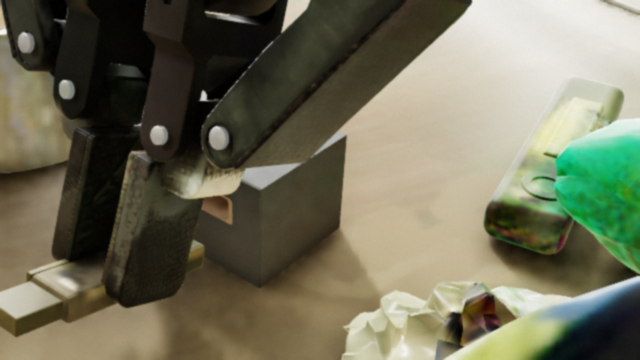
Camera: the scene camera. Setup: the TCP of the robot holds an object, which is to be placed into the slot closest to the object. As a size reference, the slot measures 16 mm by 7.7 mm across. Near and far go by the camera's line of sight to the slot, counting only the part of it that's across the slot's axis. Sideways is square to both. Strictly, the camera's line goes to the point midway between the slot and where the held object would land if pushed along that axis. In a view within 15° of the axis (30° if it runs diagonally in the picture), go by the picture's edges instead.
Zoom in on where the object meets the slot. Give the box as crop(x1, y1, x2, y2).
crop(40, 0, 400, 360)
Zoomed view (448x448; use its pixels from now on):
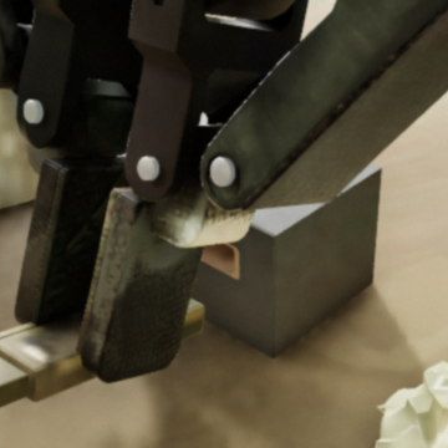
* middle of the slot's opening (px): [208, 248]
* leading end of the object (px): [180, 305]
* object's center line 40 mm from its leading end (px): [26, 364]
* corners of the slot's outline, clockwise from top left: [182, 221], [234, 248], [234, 276], [184, 249]
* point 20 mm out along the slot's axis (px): [142, 288]
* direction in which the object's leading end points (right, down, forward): [0.58, -0.21, 0.79]
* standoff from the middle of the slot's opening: 14.2 mm
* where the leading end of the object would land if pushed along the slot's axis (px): [225, 276]
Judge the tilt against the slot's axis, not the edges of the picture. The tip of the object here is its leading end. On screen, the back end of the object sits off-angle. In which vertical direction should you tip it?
Down
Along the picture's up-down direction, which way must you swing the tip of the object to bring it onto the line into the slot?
Upward
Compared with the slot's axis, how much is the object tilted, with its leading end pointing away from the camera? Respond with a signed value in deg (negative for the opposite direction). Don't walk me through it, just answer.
9
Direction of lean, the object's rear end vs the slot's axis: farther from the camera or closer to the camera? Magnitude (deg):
closer, 9°
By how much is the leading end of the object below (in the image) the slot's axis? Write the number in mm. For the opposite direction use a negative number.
7.3
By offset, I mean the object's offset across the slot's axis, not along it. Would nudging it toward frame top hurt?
No
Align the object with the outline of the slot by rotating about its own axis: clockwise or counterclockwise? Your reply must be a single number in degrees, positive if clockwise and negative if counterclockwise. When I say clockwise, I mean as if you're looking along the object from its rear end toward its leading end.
3
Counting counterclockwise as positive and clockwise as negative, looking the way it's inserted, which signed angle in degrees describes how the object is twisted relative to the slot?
3°
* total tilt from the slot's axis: 13°
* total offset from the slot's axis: 7.3 mm
